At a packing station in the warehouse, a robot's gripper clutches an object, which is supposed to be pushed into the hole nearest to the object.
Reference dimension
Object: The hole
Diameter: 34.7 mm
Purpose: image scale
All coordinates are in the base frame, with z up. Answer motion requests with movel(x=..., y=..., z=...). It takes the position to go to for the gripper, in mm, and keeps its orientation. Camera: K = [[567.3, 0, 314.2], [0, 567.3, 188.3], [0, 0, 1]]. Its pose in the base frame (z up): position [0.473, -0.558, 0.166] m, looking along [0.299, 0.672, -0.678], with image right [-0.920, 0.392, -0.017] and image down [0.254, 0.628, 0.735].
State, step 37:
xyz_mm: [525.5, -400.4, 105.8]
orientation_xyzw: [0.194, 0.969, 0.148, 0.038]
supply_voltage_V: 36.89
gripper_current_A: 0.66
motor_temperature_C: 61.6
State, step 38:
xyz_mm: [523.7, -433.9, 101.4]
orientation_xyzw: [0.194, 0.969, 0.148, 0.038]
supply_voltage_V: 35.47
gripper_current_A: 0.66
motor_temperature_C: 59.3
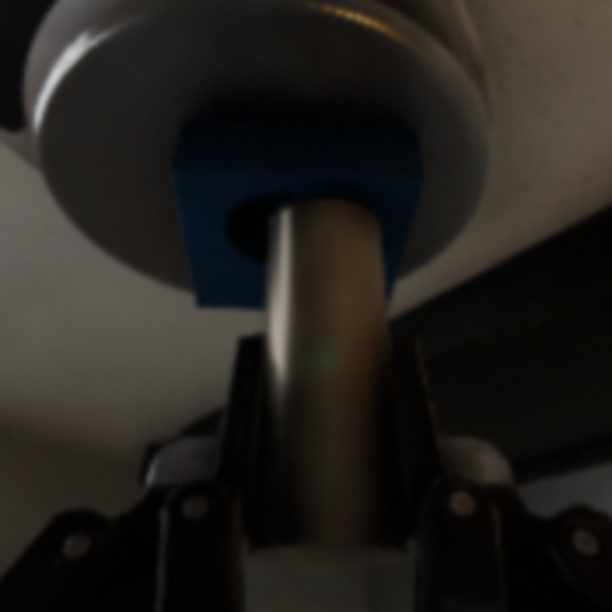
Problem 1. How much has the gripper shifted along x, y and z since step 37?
[-1.8, -33.5, -4.4]
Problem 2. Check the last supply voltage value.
35.47 V
